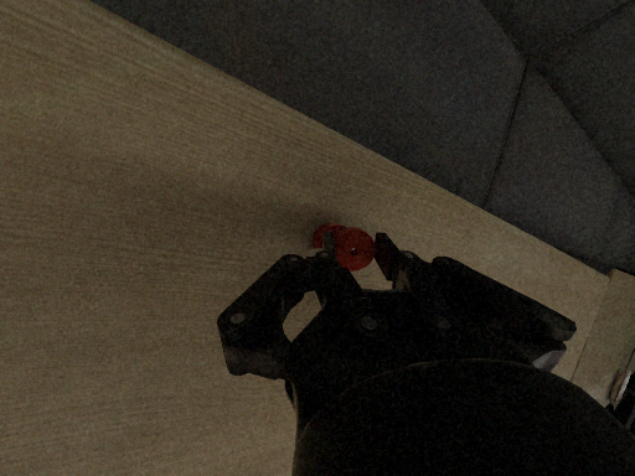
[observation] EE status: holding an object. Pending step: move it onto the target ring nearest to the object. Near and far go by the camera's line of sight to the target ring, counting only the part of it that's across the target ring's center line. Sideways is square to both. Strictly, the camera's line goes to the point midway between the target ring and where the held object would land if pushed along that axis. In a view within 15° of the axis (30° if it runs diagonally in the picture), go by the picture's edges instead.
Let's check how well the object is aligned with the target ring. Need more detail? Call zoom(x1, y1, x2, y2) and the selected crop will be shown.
zoom(280, 180, 410, 310)
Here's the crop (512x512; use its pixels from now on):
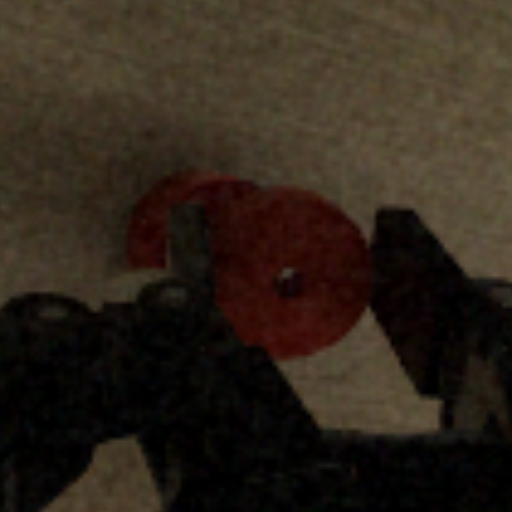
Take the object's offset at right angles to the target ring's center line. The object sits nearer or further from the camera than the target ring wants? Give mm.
Further, 2.1 mm.
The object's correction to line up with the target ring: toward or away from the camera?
Toward
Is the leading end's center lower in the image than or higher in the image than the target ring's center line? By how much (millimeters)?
2.5 mm higher
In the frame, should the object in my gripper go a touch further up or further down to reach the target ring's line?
down
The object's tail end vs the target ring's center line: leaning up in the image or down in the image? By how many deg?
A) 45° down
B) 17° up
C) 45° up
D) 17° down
D
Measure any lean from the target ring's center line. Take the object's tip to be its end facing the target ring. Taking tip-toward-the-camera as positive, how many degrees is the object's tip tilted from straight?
-19 degrees
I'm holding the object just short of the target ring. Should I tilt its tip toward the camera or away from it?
Toward the camera.
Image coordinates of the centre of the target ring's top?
[224, 254]
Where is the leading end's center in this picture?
[279, 265]
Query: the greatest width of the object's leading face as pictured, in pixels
169
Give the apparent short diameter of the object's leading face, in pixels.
153
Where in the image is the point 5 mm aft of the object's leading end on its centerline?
[283, 274]
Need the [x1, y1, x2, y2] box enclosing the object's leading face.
[196, 185, 362, 340]
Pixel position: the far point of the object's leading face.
[347, 302]
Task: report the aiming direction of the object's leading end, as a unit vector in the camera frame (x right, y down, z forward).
[-0.03, -0.34, 0.94]
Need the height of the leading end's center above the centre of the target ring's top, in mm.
17.9
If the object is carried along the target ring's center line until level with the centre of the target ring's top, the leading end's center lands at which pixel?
[235, 247]
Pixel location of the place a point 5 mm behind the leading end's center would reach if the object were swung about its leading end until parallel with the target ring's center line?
[292, 270]
